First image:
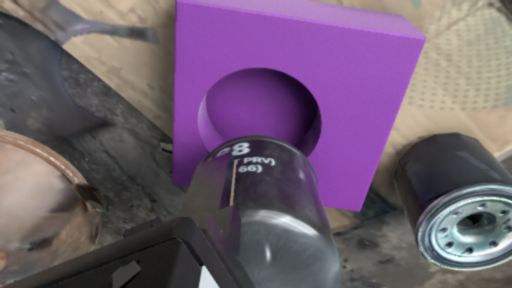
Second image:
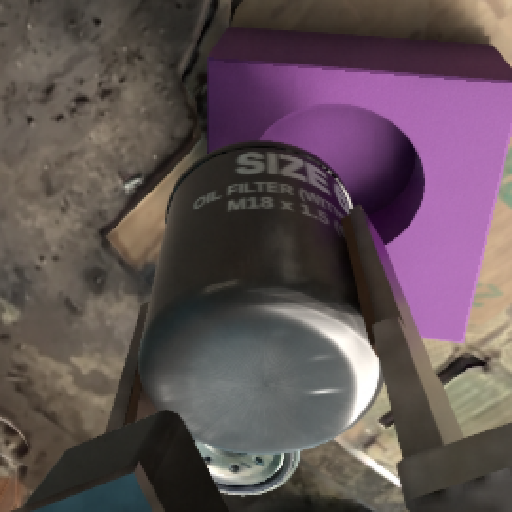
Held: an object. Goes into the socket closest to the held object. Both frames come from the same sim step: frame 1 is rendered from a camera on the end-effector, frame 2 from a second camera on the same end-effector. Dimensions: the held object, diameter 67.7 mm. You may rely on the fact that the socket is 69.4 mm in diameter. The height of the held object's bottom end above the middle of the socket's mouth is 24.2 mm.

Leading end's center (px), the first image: [255, 190]
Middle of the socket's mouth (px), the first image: [259, 126]
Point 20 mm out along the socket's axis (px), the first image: [257, 145]
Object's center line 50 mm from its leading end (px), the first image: [256, 252]
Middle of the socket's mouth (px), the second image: [333, 184]
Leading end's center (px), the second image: [259, 218]
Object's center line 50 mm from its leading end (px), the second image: [261, 327]
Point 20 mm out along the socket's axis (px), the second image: [333, 212]
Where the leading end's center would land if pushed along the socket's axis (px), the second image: [267, 183]
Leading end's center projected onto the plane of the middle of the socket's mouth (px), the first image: [257, 165]

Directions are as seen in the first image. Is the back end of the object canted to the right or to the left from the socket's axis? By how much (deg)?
Right, 3°

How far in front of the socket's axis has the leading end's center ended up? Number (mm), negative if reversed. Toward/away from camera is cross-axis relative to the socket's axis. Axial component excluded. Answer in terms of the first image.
-26.5

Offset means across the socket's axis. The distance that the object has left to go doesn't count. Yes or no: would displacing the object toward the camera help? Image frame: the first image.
Yes

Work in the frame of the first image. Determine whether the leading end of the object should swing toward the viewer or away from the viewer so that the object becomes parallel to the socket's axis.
Toward

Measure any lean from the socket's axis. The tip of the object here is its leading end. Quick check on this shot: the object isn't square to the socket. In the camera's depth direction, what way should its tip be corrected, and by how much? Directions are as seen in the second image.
Away from the camera, 3°

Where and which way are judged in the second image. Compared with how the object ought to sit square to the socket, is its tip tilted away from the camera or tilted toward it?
Toward it
